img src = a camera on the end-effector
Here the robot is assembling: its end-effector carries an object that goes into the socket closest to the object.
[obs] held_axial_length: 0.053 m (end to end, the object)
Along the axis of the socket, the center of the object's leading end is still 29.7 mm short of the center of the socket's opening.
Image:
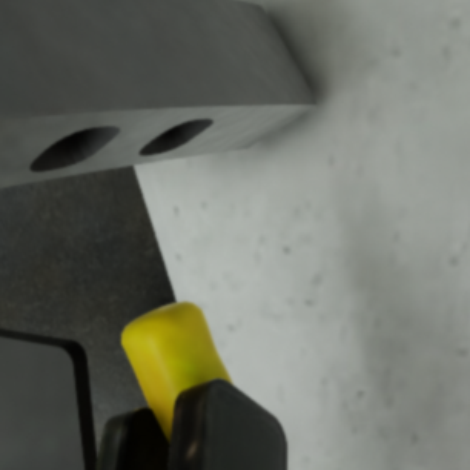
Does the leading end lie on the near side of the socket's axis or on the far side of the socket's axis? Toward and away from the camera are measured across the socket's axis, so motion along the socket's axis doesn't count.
far side
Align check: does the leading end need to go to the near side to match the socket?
yes
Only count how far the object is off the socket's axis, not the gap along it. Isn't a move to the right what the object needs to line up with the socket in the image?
No
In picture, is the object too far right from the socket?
Yes
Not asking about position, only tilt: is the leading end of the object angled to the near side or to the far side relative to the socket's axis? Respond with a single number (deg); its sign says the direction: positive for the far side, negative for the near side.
-5
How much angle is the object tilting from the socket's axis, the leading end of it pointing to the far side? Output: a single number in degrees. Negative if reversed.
-5
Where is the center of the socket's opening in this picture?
(75, 149)
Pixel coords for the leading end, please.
(154, 311)
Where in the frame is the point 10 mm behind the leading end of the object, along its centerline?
(178, 365)
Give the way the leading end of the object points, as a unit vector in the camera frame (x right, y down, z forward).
[-0.41, -0.91, 0.00]
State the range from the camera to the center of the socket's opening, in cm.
10.0 cm
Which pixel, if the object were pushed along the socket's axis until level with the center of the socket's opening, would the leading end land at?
(82, 153)
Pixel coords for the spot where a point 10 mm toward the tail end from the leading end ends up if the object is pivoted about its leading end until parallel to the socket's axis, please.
(179, 366)
